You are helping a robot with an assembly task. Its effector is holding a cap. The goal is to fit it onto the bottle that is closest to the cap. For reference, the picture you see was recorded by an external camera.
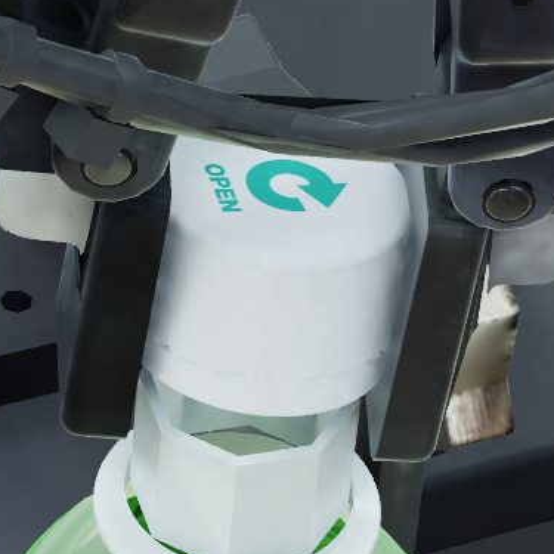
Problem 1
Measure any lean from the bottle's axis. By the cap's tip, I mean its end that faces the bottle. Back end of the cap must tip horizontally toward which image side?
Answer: Left
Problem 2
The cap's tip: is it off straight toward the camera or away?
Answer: Toward, by 8°.
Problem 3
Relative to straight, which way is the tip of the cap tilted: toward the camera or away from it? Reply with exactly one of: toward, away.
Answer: toward
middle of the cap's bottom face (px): (254, 337)
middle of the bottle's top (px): (249, 387)
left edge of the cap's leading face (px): (120, 318)
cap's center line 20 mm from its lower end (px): (279, 188)
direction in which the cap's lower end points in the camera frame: [-0.11, 0.80, 0.59]
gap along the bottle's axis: 7.5 mm
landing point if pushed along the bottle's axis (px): (250, 386)
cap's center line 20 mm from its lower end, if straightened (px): (267, 203)
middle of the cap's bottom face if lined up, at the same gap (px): (254, 338)
